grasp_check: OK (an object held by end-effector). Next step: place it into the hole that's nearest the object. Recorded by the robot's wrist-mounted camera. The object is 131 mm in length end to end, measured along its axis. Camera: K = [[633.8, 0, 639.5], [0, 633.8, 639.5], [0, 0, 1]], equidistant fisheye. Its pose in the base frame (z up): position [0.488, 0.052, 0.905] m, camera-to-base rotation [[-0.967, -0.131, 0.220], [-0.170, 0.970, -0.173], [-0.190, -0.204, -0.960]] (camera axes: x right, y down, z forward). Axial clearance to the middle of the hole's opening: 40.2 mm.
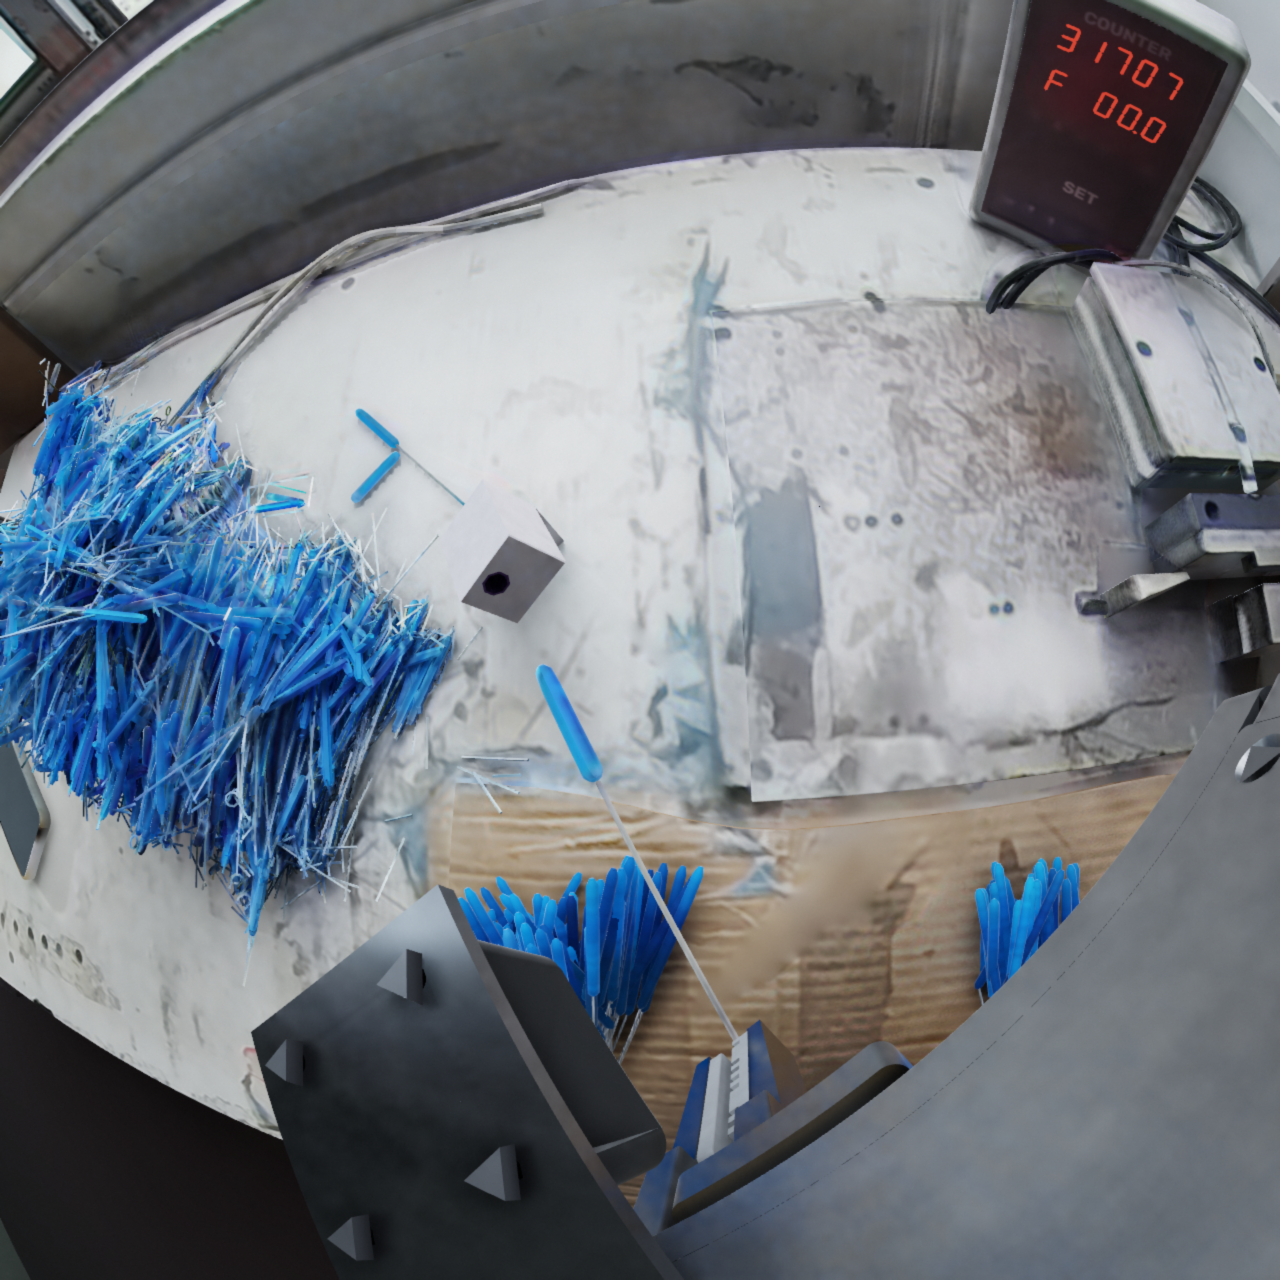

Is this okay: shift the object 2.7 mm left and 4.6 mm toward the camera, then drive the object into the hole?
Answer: Yes. It's already straight, so go ahead.
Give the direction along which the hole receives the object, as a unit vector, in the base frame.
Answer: [0.62, -0.67, -0.41]
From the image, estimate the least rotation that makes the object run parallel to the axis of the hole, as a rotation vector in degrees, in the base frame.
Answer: [0, 1, -1]
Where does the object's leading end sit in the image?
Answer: (541, 667)
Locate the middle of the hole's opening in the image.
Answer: (496, 583)
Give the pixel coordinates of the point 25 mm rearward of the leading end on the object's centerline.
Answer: (570, 727)
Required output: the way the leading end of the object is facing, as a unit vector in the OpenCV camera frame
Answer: [-0.42, -0.65, 0.63]
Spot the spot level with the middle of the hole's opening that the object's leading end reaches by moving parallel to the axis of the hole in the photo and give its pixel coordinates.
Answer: (507, 589)
